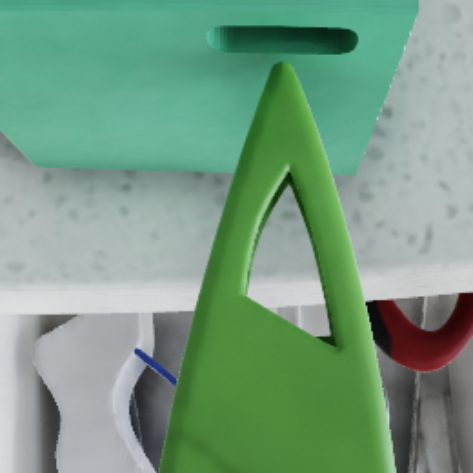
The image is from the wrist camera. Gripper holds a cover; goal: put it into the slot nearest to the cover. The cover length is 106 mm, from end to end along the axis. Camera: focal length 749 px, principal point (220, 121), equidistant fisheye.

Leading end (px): (283, 71)
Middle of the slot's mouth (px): (282, 40)
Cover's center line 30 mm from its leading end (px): (275, 349)
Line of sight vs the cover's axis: 60 deg
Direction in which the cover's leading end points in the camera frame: [0.06, -0.90, 0.44]
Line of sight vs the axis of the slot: 64 deg
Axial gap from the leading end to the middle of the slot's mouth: 1.3 mm
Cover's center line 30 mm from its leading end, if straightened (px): (276, 353)
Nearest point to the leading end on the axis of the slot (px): (282, 51)
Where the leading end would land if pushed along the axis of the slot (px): (283, 60)
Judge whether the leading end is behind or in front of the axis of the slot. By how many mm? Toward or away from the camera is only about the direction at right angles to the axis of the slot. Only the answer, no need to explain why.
Behind, 5.0 mm
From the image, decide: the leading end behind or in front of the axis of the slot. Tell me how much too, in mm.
Behind, 5.0 mm
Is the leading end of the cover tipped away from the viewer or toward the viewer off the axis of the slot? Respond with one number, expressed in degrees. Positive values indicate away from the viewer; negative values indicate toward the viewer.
+6
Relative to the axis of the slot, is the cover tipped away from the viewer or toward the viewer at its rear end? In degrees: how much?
Toward, 6 deg
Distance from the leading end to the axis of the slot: 5.0 mm
